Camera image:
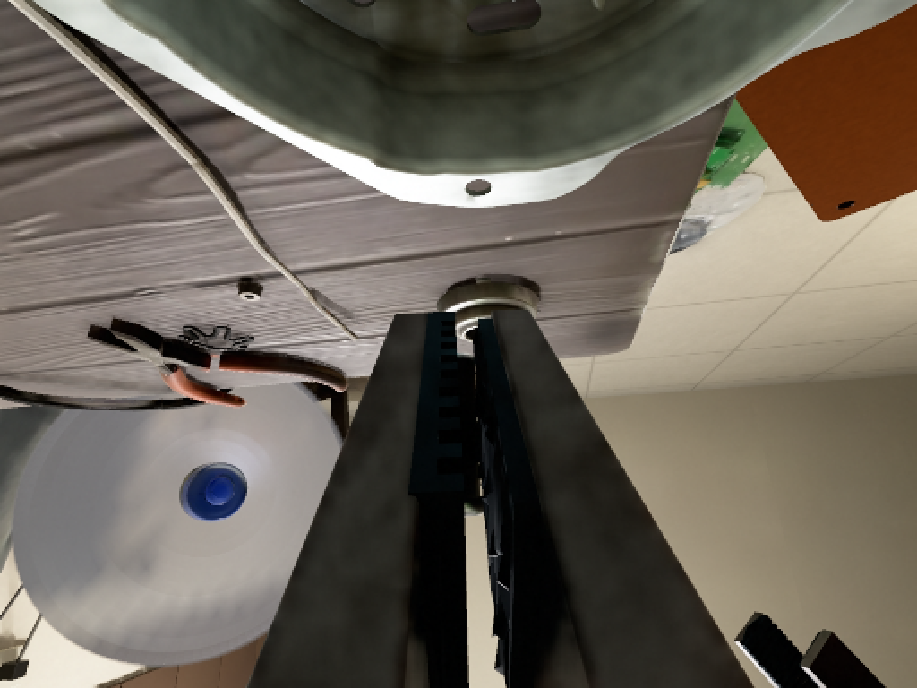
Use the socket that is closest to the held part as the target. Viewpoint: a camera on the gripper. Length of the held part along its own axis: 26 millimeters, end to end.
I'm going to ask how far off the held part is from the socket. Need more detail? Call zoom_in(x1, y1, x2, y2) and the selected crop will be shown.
zoom_in(150, 90, 680, 620)
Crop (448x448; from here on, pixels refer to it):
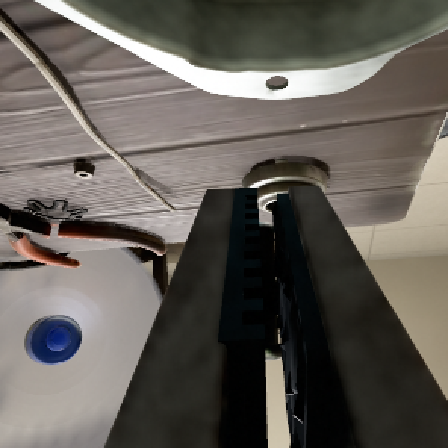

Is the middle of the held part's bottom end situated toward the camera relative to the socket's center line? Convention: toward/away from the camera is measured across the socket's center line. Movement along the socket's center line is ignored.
No

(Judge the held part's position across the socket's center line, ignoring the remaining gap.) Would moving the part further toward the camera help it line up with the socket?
Yes

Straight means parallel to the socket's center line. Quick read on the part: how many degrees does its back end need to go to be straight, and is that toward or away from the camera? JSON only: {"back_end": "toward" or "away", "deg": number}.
{"back_end": "toward", "deg": 3}

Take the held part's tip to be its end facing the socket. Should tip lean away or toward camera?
away
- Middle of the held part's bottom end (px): (263, 223)
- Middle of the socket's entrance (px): (276, 83)
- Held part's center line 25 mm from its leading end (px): (268, 353)
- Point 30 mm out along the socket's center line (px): (284, 223)
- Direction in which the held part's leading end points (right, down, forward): [-0.03, -0.96, 0.28]
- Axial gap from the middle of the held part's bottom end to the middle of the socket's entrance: 26.7 mm
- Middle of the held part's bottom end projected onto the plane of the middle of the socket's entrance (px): (259, 111)
